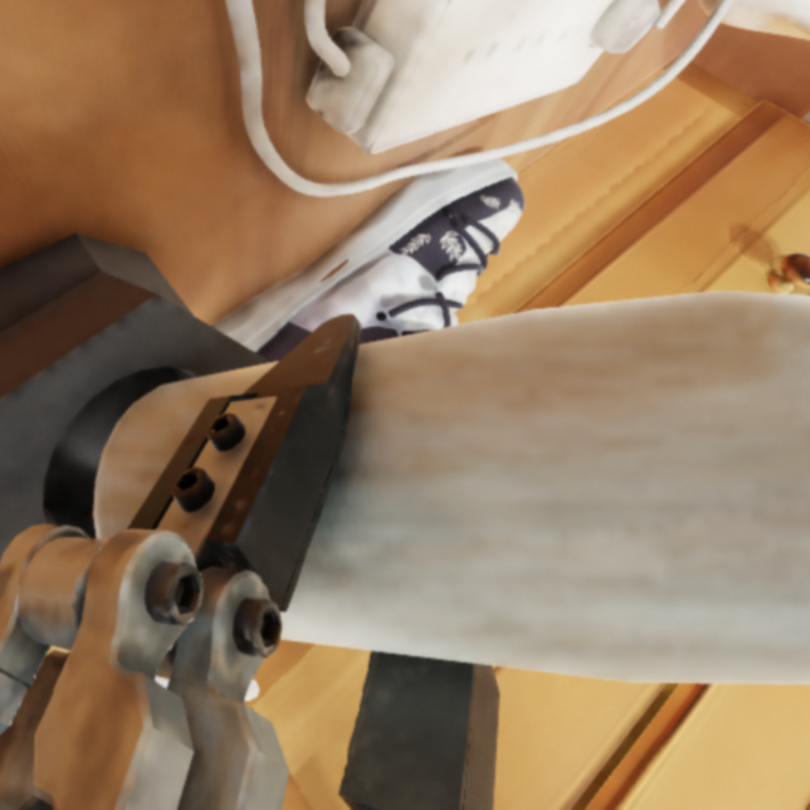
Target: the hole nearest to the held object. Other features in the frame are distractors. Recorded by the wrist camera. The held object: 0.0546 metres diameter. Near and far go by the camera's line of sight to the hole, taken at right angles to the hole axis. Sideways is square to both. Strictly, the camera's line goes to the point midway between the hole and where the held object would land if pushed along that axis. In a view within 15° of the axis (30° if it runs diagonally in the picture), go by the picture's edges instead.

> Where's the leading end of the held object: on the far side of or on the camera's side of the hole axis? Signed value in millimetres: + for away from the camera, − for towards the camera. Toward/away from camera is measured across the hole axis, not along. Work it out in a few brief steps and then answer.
Leading end at [176, 494], hole at [148, 468]
Gap along the axis ≈ 14.6 mm
Pushed straight in, it lands at [150, 468]
Its miss has a component of 2.4 px away from the camera
Scale that way ≈ 2.9 px/mm
Offset = 2.4 / 2.9 = 0.8 mm
Answer: 0.8
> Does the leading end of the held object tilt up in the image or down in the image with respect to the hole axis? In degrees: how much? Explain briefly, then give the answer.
Leading end at [176, 494]
50 mm back along its center line: [352, 484]
If it were straight, that would be at [309, 623]
The difference has a component of 133.1 px up in the image
At about 5.4 px/mm, that's 133.1 / 5.4 = 24.6 mm
Its back end leans asin(24.6 / 50) = 29° that way, so its leading end points down in the image
Answer: 29° down
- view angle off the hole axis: 38°
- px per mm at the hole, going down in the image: 4.0
